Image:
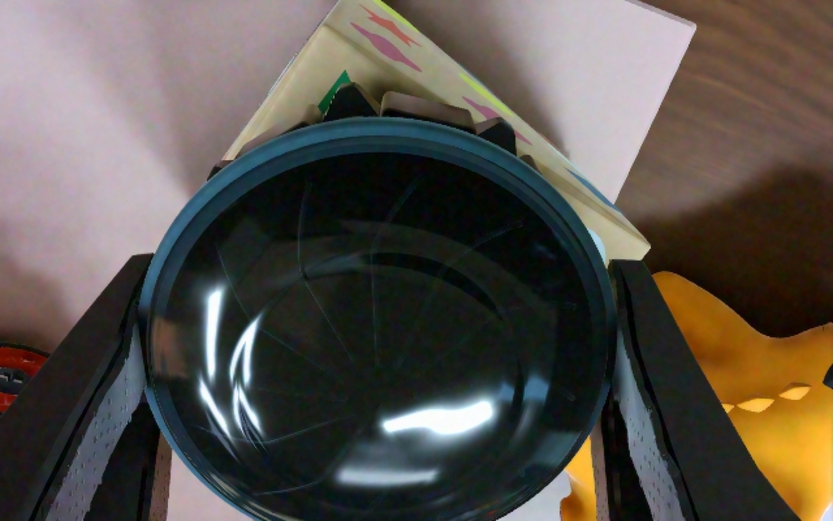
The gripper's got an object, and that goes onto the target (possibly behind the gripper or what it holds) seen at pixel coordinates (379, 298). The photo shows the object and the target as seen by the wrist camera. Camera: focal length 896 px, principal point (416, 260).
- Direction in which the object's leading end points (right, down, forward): [-0.01, -0.36, 0.93]
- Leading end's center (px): (384, 278)
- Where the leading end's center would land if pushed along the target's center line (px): (384, 263)
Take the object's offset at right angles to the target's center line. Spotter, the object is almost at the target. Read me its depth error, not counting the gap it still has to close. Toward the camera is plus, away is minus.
+5.3 mm
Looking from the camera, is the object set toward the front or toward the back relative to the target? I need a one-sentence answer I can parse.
It is set toward the front.
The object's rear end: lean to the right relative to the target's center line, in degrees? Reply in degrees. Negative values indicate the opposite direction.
-1
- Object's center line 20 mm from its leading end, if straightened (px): (383, 344)
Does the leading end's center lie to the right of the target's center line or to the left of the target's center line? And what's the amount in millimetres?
0.5 mm right
